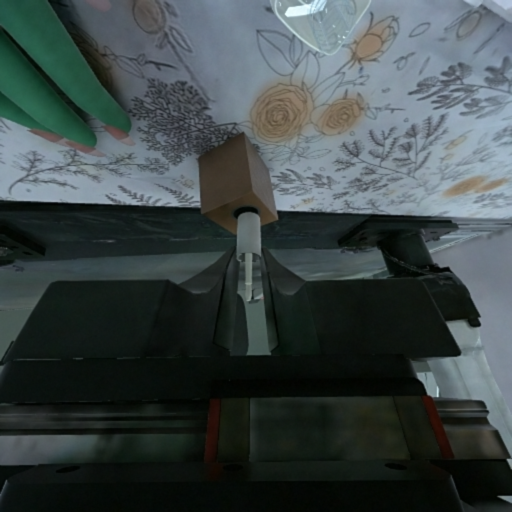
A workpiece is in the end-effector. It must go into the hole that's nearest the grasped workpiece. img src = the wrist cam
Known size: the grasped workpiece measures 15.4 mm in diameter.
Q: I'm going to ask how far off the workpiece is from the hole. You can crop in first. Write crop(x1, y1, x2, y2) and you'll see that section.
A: crop(200, 190, 330, 320)
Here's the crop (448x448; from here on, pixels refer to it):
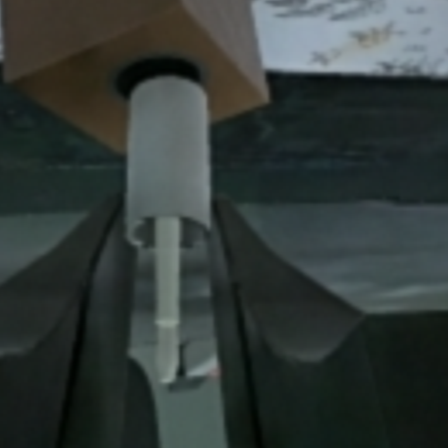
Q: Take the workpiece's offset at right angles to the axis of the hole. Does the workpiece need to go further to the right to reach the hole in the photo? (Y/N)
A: N
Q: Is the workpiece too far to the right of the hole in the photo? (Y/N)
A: Y
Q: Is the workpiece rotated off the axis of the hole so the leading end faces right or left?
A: Right
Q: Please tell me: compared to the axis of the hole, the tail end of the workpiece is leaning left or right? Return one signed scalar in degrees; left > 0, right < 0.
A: 7
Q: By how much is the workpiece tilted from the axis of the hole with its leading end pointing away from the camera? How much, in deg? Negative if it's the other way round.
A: 7
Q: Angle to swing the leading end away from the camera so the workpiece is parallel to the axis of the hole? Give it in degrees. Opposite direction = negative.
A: -7
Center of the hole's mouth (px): x=158, y=81
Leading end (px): x=168, y=98
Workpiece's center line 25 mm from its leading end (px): x=168, y=208
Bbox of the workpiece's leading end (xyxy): [130, 74, 206, 120]
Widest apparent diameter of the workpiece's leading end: 76 px
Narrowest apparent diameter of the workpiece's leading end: 46 px
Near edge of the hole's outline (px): x=154, y=57
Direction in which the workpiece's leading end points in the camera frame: [-0.01, -0.90, 0.44]
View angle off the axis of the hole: 59°
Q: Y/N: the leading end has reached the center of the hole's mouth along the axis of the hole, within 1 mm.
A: No
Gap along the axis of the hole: 5 mm
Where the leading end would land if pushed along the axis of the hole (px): x=165, y=76
